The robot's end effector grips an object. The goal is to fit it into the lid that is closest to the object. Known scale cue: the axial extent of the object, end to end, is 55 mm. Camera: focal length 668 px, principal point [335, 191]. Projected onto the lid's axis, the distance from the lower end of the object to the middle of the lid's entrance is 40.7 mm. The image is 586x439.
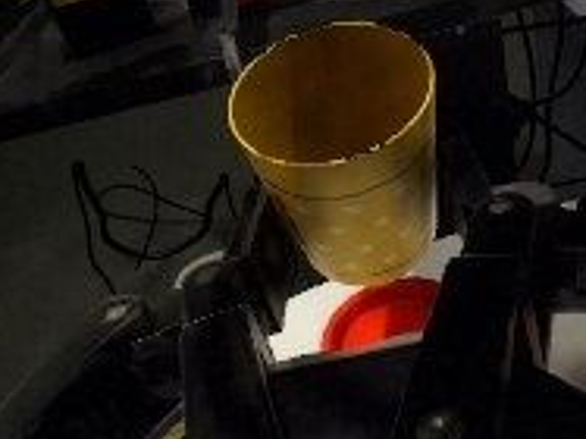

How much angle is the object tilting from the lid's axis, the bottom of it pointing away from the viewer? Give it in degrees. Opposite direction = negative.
15
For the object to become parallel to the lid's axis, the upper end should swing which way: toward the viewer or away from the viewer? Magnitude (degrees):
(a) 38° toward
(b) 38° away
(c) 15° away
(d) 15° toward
c
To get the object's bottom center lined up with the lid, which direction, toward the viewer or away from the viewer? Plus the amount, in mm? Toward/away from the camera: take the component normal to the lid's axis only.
Toward, 0.6 mm
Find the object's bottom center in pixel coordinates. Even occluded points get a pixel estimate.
[370, 232]
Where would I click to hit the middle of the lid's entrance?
[398, 332]
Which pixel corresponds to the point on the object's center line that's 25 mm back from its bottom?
[354, 175]
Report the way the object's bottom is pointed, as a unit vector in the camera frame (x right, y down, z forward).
[0.20, 0.63, 0.75]
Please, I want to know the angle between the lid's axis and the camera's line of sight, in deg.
44°
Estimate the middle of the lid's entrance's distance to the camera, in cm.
21.7 cm
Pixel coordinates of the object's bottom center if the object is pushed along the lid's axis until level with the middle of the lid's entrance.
[396, 331]
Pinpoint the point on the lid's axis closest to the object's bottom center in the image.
[371, 233]
